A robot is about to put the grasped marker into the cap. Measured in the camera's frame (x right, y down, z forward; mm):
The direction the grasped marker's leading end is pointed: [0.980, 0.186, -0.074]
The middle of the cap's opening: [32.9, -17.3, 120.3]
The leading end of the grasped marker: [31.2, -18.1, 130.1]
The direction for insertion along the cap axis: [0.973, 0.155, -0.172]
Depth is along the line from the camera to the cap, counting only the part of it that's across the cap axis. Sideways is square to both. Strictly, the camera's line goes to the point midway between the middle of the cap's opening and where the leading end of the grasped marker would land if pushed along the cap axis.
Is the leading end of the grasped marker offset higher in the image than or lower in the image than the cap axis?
Lower

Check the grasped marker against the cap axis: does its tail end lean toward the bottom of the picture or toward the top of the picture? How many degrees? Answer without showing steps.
Up, 3°

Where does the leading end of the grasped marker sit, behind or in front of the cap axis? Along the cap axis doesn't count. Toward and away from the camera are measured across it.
Behind

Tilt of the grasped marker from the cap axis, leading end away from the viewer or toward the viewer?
Away
